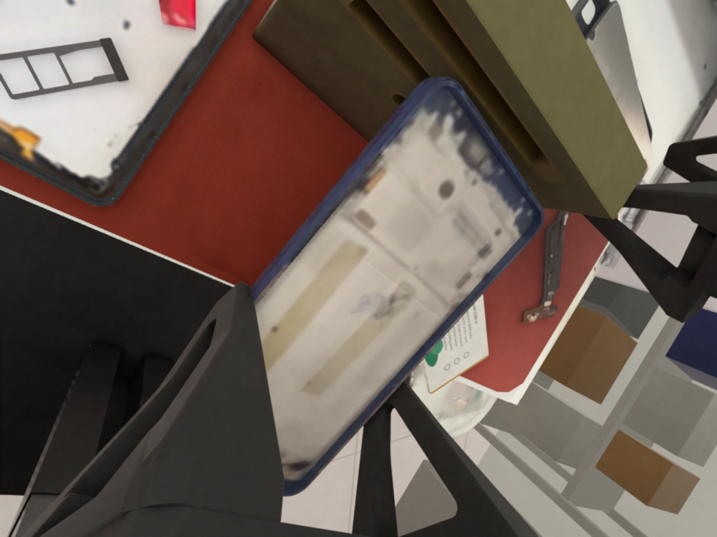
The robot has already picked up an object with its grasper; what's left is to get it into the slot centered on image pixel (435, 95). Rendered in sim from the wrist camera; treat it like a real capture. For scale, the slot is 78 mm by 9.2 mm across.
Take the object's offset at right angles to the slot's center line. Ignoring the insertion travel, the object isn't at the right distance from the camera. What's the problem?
It's too far from the camera.

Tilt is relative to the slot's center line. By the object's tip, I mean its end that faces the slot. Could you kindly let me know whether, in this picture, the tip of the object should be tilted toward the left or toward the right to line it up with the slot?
The tip should be tilted toward the left.

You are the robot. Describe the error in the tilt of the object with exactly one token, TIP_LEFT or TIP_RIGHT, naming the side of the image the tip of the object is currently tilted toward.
TIP_RIGHT

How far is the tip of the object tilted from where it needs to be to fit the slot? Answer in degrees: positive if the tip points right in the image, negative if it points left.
+8.5°

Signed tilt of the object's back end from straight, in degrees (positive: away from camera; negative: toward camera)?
+5.1°

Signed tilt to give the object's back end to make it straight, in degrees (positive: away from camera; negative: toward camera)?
-5.1°

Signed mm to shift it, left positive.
29.7 mm

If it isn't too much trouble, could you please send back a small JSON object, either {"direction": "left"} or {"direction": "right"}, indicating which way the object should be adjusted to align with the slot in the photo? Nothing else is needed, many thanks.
{"direction": "left"}
